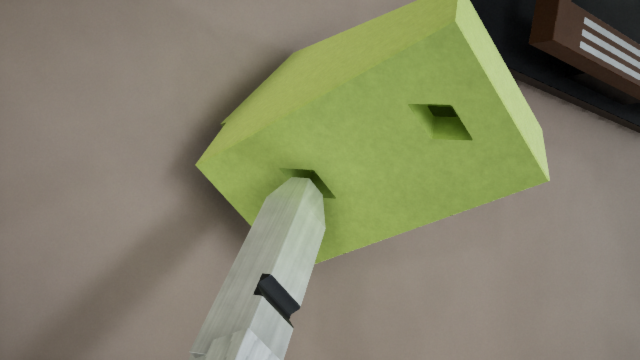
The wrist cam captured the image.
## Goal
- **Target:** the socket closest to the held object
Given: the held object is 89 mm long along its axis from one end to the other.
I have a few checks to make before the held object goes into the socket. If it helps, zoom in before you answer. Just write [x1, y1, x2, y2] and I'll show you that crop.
[170, 160, 370, 360]
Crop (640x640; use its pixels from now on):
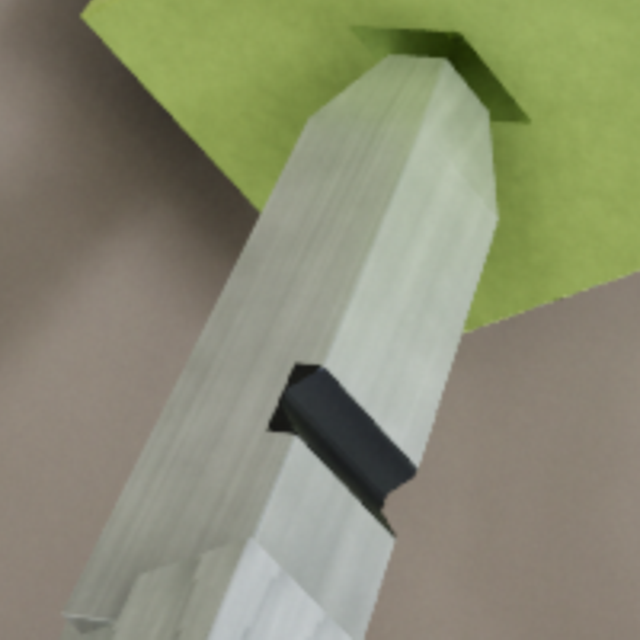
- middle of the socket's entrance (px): x=441, y=75
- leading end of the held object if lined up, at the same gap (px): x=432, y=96
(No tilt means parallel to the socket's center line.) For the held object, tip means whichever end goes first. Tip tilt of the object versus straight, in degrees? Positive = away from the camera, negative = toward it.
+3°
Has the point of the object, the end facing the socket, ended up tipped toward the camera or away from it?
Away from it
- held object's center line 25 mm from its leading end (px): x=358, y=280
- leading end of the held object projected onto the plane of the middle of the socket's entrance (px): x=448, y=61
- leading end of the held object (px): x=439, y=82
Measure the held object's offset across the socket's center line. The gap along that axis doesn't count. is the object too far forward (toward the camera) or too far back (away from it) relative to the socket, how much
too far forward, 2 mm
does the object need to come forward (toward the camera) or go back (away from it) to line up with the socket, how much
back, 2 mm
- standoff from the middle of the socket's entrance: 3 mm
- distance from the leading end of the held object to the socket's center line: 2 mm
